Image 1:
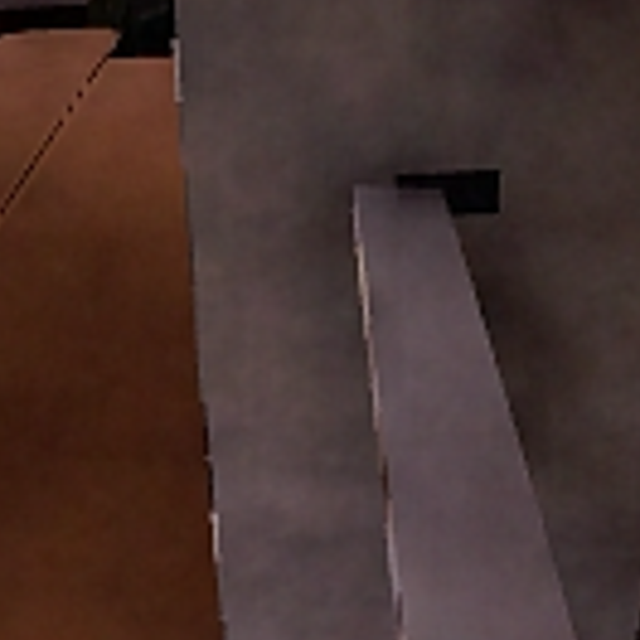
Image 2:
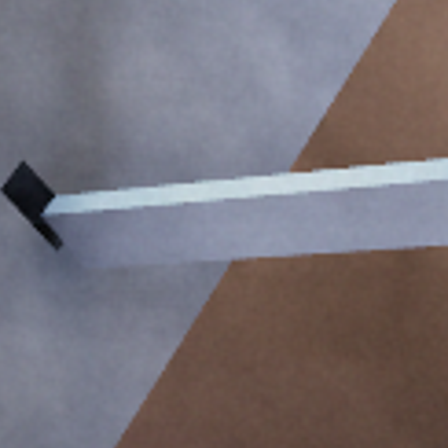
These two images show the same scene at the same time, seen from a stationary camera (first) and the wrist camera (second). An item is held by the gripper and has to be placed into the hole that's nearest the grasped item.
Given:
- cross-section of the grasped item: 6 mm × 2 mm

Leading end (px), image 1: (397, 200)
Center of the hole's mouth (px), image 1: (447, 194)
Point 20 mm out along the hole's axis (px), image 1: (488, 329)
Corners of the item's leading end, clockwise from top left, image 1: (353, 186), (441, 187), (440, 214), (353, 214)
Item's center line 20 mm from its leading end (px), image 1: (424, 332)
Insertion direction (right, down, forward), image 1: [0.03, -0.37, 0.93]
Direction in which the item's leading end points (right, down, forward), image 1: [0.03, -0.35, 0.94]
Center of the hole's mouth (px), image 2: (40, 205)
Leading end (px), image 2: (70, 232)
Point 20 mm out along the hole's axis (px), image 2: (214, 186)
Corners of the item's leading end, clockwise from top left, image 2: (56, 196), (100, 250), (85, 268), (40, 215)
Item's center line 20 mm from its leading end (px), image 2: (243, 218)
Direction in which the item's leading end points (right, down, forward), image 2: [-0.79, 0.16, 0.59]
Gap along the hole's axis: 0.2 mm
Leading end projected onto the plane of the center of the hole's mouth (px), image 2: (69, 232)
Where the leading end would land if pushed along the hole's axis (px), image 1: (397, 199)
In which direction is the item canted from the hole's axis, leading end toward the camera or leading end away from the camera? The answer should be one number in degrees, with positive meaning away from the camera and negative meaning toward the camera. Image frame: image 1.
1
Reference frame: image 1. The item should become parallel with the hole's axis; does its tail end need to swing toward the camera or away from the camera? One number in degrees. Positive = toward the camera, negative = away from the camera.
-1
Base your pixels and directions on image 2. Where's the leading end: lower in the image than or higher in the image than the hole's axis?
Lower
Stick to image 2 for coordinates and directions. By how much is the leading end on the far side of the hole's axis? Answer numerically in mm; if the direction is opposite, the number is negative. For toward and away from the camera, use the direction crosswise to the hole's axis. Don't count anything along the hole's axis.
2.6
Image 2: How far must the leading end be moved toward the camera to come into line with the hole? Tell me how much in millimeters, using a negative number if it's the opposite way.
2.6
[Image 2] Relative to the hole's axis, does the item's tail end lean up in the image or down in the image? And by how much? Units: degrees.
1° down
